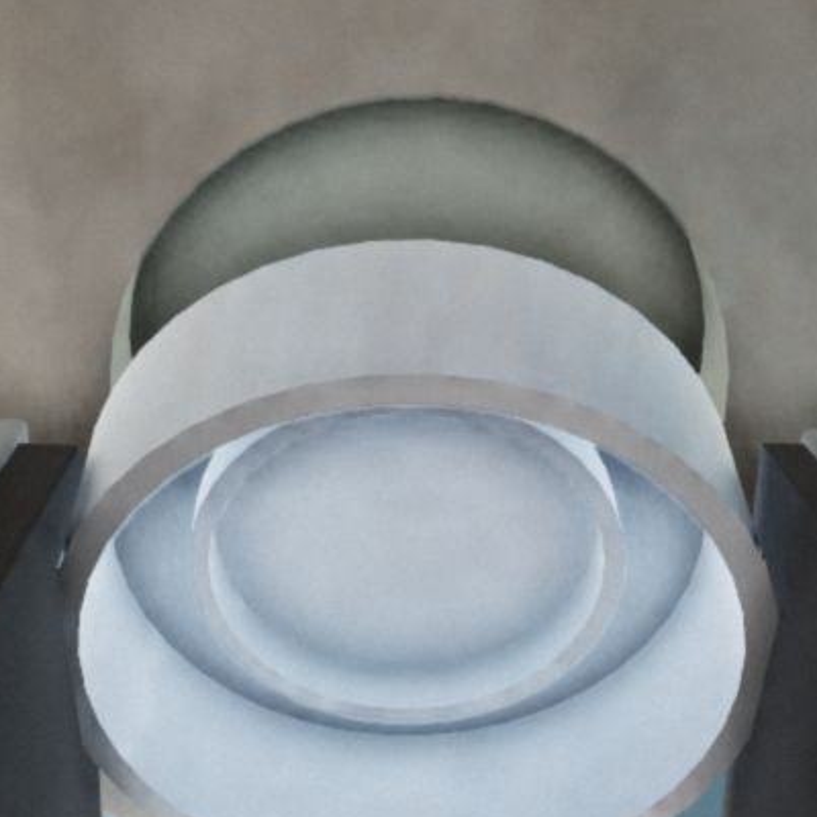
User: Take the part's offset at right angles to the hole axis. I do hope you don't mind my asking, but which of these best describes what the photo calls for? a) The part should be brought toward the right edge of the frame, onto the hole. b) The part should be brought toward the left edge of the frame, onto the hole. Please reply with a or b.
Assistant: a
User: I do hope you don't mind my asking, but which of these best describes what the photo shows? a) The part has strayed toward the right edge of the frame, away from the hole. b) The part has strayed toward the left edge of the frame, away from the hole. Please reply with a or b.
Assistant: b
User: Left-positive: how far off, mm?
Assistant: 1 mm
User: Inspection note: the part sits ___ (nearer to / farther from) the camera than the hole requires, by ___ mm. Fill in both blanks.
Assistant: Farther from, 2 mm
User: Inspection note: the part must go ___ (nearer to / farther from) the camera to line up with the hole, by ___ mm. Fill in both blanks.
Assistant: Nearer to, 2 mm
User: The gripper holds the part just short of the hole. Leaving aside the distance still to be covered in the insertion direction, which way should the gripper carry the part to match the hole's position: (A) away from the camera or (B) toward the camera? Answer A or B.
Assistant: B
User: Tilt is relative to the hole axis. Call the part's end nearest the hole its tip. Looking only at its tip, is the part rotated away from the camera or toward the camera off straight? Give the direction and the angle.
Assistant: Toward the camera, 10°
